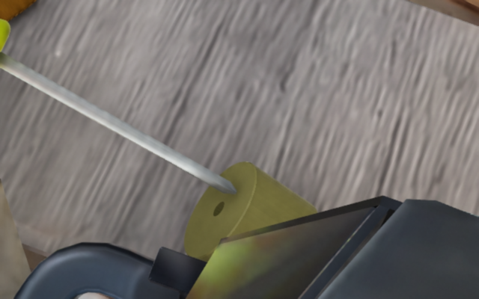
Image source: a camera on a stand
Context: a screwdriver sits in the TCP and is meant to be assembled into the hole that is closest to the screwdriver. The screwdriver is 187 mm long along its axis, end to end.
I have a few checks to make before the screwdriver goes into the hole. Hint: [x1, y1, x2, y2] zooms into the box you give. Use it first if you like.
[150, 140, 270, 260]
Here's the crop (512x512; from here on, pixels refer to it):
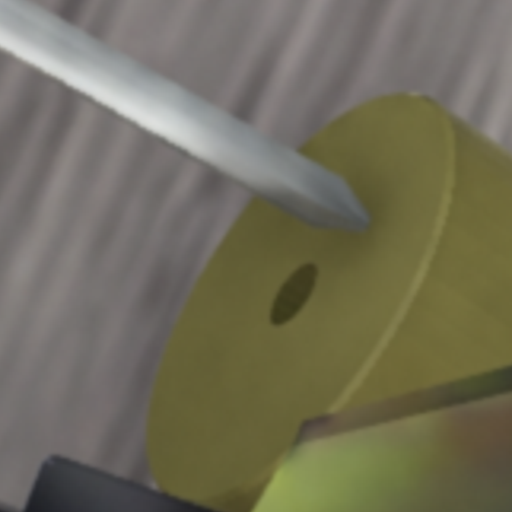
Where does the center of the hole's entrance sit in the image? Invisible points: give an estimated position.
(293, 294)
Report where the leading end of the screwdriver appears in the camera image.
(366, 225)
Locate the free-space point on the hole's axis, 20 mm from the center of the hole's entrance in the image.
(112, 175)
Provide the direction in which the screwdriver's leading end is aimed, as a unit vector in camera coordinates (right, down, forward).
[0.83, 0.48, 0.28]
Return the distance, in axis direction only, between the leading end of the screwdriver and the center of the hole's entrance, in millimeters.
1 mm
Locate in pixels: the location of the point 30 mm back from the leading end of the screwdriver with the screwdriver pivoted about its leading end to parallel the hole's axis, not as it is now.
(90, 41)
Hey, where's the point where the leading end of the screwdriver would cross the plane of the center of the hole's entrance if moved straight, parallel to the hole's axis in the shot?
(373, 229)
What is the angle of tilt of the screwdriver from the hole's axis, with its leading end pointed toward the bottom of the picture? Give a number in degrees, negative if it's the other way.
-4
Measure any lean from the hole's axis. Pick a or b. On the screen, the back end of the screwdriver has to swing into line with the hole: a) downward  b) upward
b
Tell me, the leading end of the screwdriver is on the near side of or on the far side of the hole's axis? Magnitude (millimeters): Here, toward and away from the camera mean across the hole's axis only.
near side, 7 mm
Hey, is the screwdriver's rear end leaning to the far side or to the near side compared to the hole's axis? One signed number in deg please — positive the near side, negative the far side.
-6
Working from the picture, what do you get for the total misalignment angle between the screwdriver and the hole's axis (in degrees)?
8°
